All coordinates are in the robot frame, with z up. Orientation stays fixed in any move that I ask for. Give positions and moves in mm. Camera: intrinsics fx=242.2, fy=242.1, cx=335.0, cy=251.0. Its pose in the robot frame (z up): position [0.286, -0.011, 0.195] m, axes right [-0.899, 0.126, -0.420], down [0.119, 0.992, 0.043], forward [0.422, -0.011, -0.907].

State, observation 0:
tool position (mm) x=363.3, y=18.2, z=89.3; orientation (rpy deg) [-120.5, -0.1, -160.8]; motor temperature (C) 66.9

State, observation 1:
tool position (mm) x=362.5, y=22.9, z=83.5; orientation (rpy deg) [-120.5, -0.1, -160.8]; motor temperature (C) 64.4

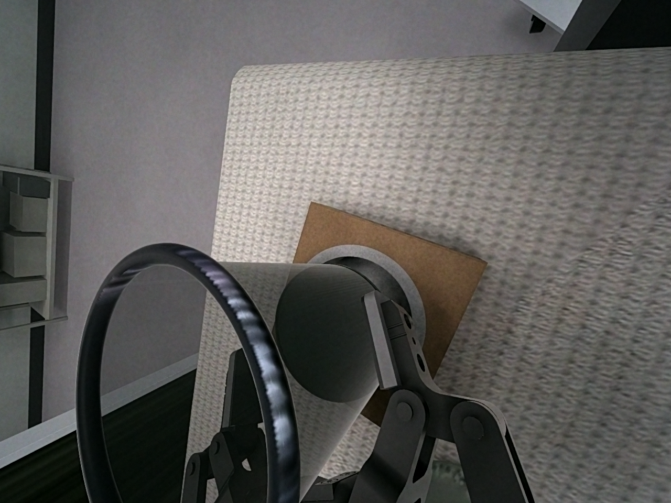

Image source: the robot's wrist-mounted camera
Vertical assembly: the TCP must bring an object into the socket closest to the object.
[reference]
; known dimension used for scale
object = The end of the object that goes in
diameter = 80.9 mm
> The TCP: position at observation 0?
x=363.3, y=18.2, z=89.3
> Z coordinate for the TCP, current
83.5 mm
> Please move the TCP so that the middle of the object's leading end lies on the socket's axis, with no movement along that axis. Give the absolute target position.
x=358.5, y=21.4, z=83.5
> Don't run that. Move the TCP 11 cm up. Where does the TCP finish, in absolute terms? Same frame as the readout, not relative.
x=362.5, y=22.9, z=193.5
